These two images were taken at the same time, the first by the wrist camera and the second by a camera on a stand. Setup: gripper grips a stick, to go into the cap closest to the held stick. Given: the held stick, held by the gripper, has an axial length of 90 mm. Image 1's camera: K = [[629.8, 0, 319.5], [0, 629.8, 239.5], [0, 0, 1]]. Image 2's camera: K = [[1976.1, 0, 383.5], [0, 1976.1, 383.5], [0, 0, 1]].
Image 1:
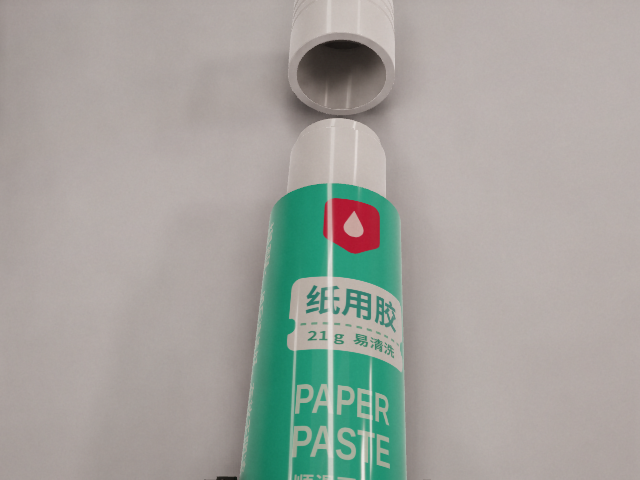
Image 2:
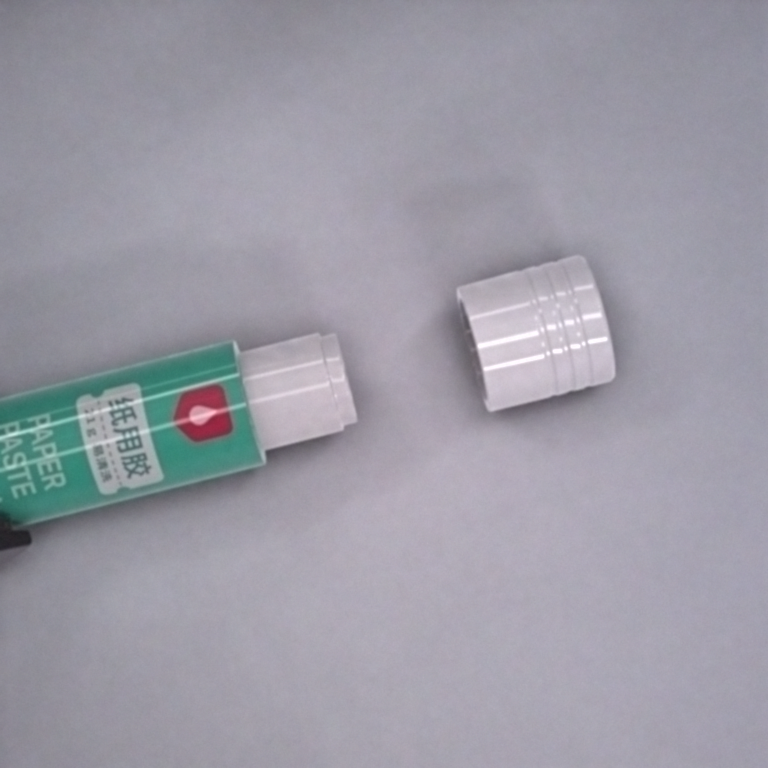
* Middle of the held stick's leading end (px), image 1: [338, 147]
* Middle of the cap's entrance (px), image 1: [341, 76]
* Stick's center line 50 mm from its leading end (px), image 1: [327, 378]
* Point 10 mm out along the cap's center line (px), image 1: [340, 107]
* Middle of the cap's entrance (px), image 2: [473, 349]
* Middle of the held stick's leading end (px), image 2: [346, 377]
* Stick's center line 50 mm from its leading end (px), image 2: [95, 441]
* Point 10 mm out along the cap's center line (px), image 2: [423, 362]
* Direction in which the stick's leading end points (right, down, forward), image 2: [0.97, -0.25, 0.00]
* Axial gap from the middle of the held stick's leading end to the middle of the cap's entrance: 25.3 mm
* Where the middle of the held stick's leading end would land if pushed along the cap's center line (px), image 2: [472, 344]
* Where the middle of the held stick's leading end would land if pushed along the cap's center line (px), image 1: [341, 65]
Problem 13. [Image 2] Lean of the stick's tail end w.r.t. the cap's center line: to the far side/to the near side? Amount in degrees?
Far side, 1 degree
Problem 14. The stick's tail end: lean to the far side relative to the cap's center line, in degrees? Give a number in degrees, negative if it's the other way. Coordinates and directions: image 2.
1
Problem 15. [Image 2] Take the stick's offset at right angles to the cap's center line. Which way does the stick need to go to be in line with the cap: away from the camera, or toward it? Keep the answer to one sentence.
It needs to go away from the camera.
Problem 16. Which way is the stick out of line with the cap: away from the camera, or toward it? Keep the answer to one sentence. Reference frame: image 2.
It is out of line toward the camera.
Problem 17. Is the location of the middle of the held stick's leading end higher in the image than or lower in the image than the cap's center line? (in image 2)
Higher
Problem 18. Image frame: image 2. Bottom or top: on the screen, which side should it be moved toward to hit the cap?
bottom
